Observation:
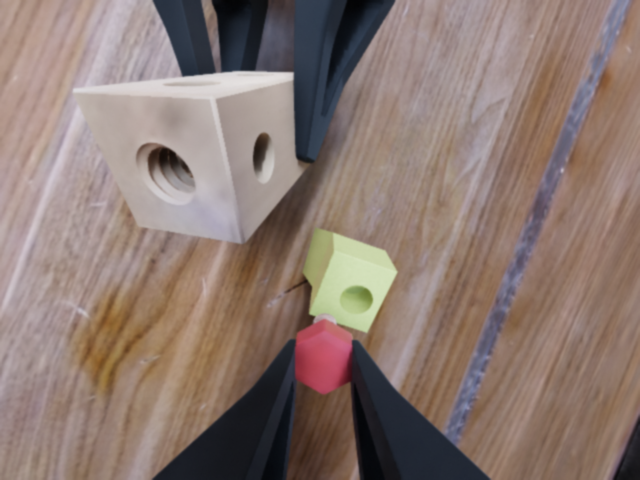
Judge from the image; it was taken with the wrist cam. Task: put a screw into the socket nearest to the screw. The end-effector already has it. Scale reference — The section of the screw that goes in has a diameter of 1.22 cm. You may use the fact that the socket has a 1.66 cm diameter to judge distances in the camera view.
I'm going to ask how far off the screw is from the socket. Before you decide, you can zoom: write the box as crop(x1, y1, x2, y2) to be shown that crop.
crop(260, 280, 450, 470)
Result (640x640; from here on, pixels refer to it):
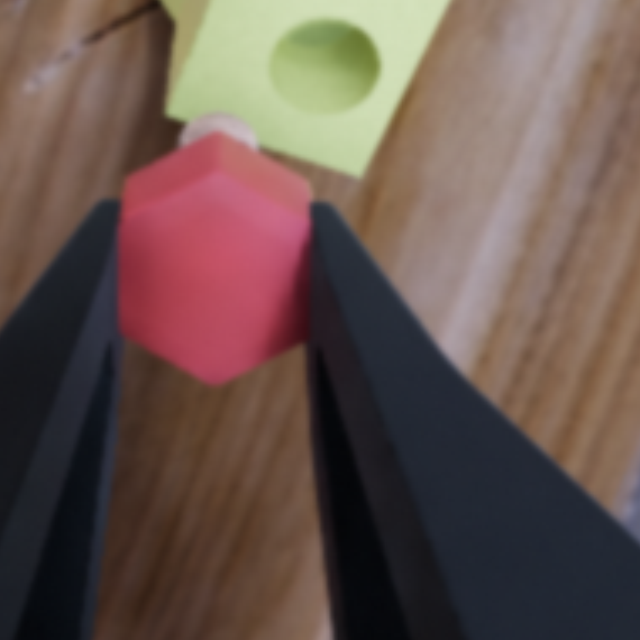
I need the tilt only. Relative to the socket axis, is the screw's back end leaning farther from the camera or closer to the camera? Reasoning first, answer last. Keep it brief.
Leading end at (218, 148)
30 mm back along its center line: (216, 264)
If it were straight, that would be at (213, 311)
The difference has a component of 42.2 px closer to the camera
At about 6.86 px/mm, that's 42.2 / 6.86 = 6.2 mm
Its back end leans asin(6.2 / 30) = 12° that way, so its leading end points farther from the camera
So: Closer
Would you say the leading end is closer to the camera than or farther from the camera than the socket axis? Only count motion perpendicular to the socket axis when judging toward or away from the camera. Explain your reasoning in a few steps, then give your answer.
Leading end at (218, 148), socket at (324, 67)
Gap along the axis ≈ 4.7 mm
Pushed straight in, it lands at (218, 129)
Its miss has a component of 56.3 px farther from the camera
Scale that way ≈ 5.65 px/mm
Offset = 56.3 / 5.65 = 10.0 mm
So: Farther
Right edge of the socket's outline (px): (380, 64)
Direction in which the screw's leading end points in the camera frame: [0.03, -0.12, 0.99]
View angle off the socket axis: 32°
